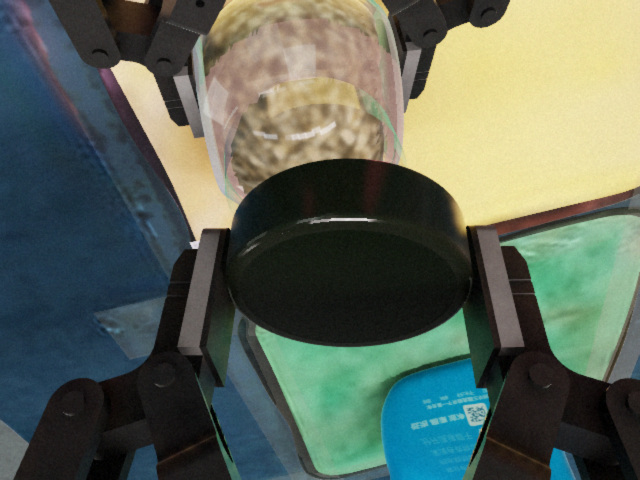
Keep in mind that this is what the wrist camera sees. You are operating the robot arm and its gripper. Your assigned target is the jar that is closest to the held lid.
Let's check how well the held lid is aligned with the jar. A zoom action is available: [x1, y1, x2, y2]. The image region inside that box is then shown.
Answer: [200, 50, 520, 370]
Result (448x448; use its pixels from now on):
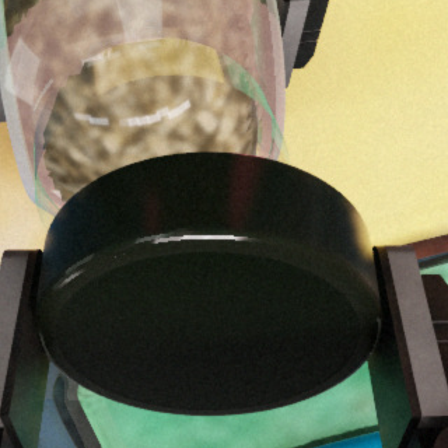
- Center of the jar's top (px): (158,165)
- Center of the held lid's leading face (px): (206,265)
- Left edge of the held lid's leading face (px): (51,279)
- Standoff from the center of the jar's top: 40.6 mm
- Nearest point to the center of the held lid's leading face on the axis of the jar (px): (185,276)
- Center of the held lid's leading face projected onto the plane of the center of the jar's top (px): (175,154)
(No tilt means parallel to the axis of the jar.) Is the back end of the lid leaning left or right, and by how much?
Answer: Left, 12°
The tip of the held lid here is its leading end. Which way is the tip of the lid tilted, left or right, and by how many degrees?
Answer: Right, 12 degrees
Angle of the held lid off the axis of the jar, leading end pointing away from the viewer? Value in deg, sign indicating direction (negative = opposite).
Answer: -10
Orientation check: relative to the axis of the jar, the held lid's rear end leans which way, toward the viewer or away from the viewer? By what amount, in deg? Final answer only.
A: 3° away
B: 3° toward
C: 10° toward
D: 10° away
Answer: D
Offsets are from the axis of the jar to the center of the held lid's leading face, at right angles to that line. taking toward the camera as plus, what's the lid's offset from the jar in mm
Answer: +1.7 mm
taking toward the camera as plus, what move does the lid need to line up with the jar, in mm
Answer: -1.7 mm
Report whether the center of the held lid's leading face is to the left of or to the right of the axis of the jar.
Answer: Right
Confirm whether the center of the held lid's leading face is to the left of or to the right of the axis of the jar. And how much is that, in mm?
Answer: Right, 4.6 mm
